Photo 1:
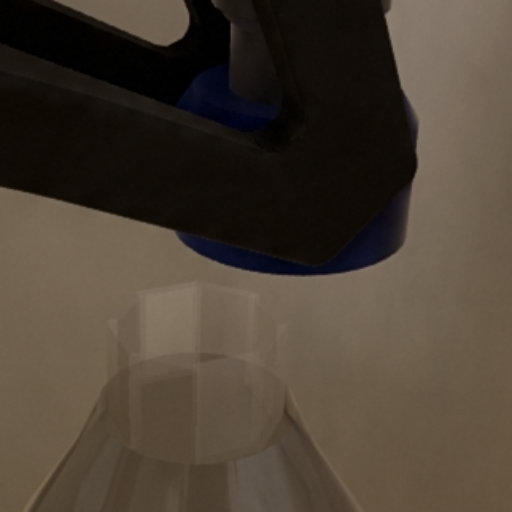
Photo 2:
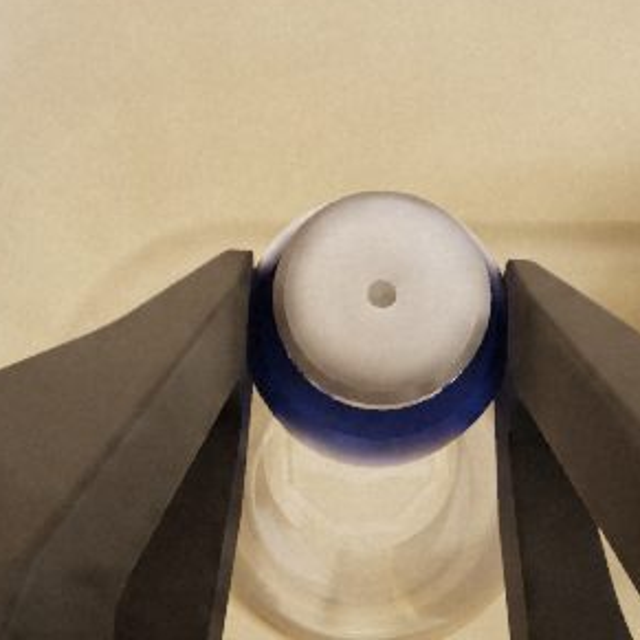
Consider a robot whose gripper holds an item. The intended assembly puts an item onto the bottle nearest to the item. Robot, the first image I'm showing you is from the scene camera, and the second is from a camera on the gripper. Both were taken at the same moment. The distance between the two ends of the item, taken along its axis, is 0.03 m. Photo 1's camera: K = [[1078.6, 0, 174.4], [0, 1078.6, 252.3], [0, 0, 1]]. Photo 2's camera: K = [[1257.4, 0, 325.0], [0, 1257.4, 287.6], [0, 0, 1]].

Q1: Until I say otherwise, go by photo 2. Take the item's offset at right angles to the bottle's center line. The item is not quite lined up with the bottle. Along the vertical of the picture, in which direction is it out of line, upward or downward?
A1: Upward
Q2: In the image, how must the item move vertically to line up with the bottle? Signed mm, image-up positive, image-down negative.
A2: -10 mm
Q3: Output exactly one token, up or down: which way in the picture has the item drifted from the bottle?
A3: up
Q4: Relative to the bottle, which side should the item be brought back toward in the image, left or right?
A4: Left
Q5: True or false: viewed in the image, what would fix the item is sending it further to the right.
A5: False
